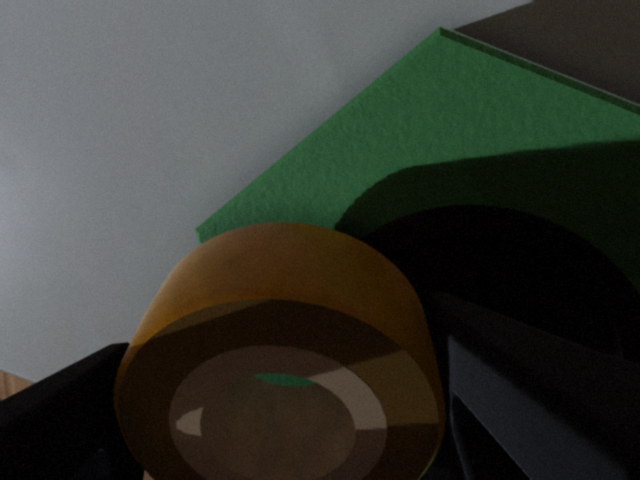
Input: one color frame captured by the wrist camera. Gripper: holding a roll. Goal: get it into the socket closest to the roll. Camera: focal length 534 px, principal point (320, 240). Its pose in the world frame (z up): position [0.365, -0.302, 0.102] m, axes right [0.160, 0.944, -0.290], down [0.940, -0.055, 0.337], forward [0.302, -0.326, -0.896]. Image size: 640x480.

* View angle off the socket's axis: 32°
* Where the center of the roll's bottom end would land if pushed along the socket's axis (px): (307, 314)

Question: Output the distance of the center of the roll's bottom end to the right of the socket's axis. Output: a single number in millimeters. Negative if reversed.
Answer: -28

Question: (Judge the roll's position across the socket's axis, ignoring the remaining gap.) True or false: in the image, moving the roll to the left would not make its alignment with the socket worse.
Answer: False

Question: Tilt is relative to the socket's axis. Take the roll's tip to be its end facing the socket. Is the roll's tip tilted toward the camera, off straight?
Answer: Yes.

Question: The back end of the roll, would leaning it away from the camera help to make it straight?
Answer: No
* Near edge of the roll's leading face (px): (322, 222)
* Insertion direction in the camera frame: [0.29, -0.34, 0.90]

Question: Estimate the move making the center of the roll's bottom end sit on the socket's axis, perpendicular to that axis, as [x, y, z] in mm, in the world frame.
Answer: [9.3, 26.3, 0.0]
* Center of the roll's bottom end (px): (290, 339)
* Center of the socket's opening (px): (468, 363)
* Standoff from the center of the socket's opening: 9 mm

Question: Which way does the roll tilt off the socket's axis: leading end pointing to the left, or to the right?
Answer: Left

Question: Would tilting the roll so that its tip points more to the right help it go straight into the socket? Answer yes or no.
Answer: yes
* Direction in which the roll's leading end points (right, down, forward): [0.04, -0.48, 0.88]

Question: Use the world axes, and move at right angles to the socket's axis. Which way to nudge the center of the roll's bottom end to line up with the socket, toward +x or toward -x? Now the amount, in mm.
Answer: +x, 9 mm
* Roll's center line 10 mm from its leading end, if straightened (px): (266, 374)
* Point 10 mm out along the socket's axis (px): (465, 400)
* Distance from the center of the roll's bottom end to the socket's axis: 28 mm
